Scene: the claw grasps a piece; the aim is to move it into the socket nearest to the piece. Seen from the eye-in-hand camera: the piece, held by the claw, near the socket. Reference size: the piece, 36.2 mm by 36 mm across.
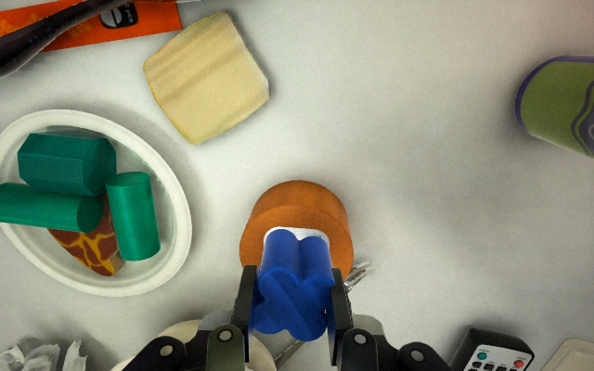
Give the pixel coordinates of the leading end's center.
[293, 260]
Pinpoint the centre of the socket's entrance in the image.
[295, 256]
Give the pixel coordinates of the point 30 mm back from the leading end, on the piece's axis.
[292, 293]
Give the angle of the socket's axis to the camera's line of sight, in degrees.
35.2°
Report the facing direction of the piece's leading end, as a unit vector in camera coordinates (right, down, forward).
[-0.01, -0.30, 0.95]
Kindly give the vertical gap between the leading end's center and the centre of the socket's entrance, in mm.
27.3 mm
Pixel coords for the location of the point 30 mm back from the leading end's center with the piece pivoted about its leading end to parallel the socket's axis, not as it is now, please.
[288, 298]
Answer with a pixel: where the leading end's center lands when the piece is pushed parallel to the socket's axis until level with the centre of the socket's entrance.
[296, 235]
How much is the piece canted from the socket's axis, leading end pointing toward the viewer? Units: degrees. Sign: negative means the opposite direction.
-5.5
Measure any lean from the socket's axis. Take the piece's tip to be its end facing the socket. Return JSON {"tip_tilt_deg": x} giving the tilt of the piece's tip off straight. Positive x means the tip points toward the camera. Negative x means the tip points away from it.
{"tip_tilt_deg": -5.5}
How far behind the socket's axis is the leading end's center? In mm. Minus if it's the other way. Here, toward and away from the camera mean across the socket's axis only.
-16.1
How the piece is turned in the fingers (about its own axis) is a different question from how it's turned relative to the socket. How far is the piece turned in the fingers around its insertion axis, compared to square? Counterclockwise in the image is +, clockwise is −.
-11.5°
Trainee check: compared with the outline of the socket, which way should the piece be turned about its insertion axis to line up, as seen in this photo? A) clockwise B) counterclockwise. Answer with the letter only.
B
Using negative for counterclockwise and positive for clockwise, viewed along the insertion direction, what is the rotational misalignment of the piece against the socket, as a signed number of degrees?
+11.3°
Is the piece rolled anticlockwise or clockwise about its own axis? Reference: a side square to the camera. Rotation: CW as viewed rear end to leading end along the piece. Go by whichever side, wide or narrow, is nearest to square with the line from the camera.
Clockwise
